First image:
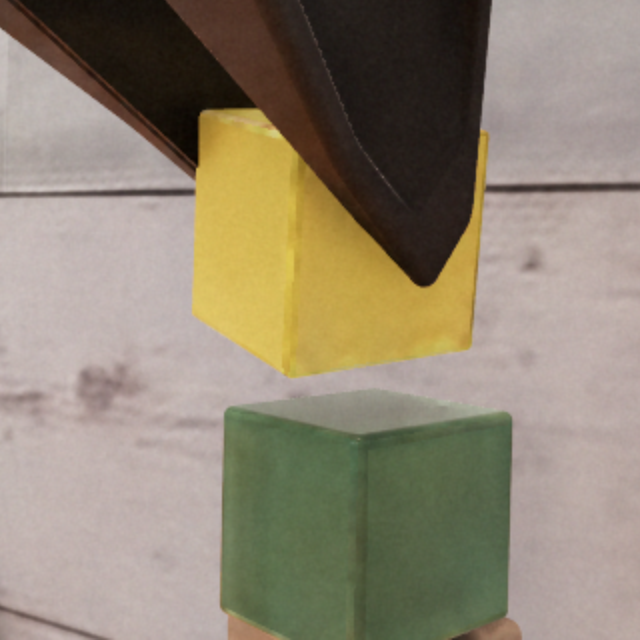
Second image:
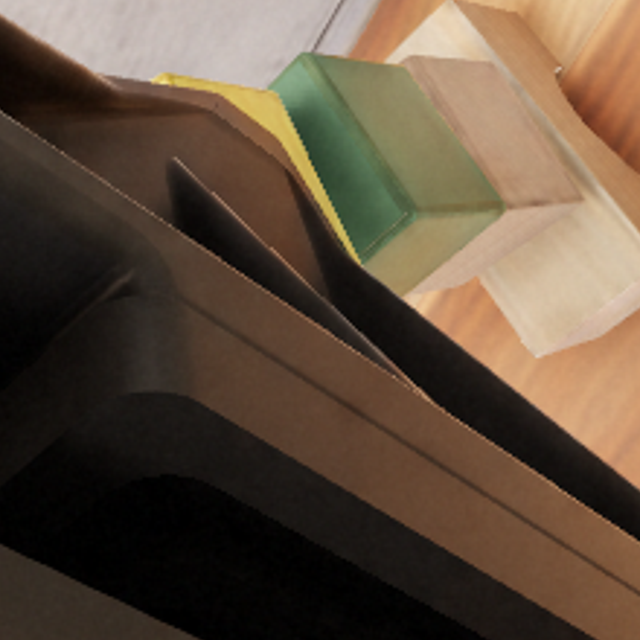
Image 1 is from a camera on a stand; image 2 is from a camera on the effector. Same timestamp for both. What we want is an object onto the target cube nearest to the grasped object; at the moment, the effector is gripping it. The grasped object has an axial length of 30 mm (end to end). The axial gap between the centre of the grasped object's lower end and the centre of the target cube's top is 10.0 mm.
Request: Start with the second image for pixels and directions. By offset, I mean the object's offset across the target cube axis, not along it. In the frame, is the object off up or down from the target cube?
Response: down
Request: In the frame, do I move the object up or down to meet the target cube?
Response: up
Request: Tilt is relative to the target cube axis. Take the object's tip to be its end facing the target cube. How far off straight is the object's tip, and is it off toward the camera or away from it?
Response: 11.9°, away from the camera
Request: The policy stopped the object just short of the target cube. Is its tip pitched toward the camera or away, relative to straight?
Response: Its tip is pitched away from the camera.
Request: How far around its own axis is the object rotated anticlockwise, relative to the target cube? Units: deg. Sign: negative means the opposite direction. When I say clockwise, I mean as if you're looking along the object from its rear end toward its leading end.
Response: -9.3
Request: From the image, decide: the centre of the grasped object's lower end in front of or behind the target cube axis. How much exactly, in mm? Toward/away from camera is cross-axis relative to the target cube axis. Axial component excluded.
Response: Behind, 2.2 mm
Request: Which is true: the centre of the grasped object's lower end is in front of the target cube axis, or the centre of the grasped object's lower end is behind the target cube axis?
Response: Behind
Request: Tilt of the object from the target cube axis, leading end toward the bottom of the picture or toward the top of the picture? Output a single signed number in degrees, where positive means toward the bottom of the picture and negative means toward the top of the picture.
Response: 0.3
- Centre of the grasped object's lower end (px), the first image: (328, 333)
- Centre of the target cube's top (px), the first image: (368, 408)
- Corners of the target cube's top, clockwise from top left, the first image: (218, 405), (374, 385), (518, 411), (358, 437)
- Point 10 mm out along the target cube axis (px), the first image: (369, 335)
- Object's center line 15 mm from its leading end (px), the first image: (334, 227)
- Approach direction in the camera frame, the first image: [-0.02, 1.00, 0.00]
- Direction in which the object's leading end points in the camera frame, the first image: [-0.06, 0.98, 0.20]
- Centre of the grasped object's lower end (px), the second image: (237, 231)
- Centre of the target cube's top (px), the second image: (290, 189)
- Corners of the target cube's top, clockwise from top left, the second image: (301, 45), (417, 216), (279, 335), (183, 167)
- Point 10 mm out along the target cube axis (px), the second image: (247, 191)
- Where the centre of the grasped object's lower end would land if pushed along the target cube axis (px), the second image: (281, 228)
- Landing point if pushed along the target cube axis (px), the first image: (327, 405)
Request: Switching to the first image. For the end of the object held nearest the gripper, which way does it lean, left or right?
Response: right
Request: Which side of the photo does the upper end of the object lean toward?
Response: The right.
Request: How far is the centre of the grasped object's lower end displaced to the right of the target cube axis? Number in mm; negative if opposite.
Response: -5.6
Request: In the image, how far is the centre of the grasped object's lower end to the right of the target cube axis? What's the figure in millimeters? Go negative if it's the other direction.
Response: -5.6
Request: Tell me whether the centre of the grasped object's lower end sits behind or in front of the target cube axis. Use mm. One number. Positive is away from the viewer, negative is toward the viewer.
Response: 1.3
